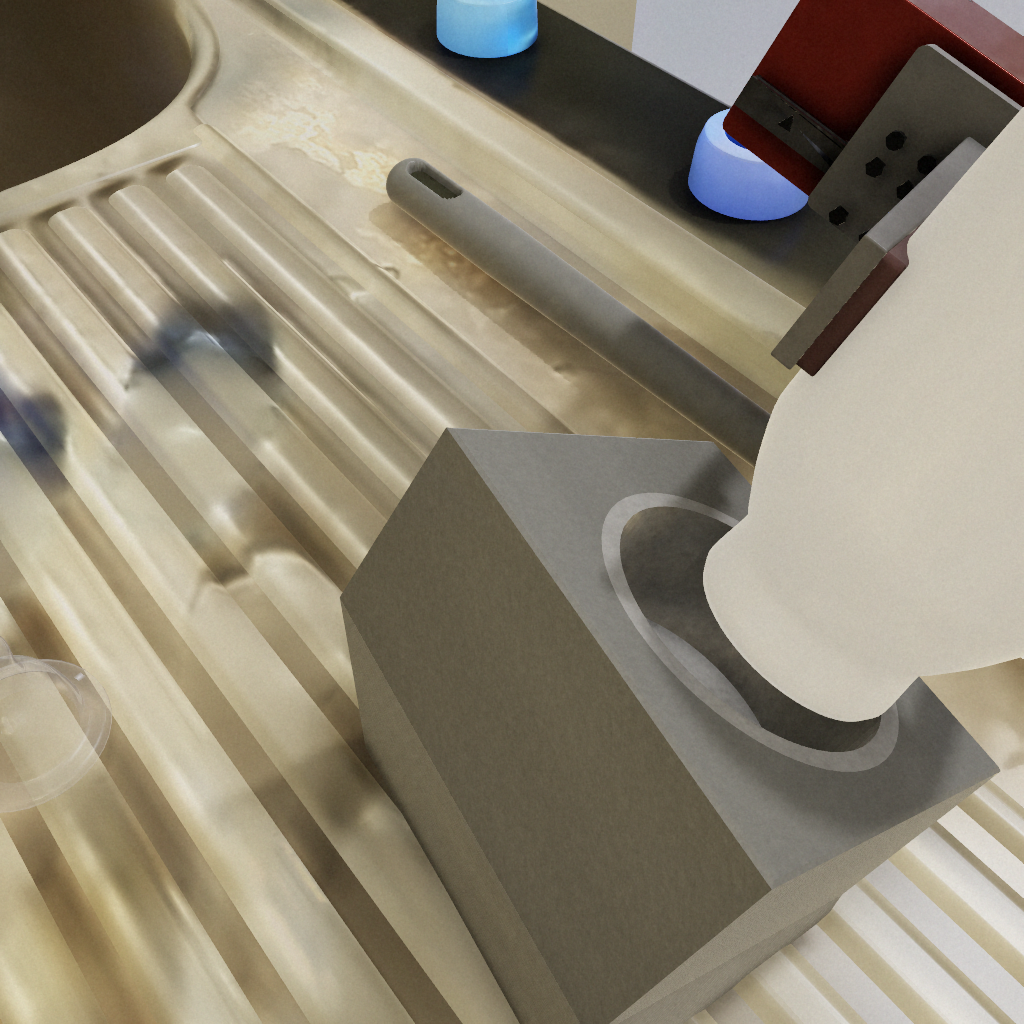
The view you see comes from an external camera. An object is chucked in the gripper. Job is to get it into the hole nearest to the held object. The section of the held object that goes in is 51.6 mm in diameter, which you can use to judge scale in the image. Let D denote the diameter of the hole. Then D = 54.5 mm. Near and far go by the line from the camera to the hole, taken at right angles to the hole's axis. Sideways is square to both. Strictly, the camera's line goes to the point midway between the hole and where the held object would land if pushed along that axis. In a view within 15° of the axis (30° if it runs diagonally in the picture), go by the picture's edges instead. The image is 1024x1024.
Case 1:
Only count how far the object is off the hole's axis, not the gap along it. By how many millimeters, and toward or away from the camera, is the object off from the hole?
7 mm toward the camera.

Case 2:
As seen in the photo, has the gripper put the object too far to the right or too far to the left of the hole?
It has put it too far to the right.
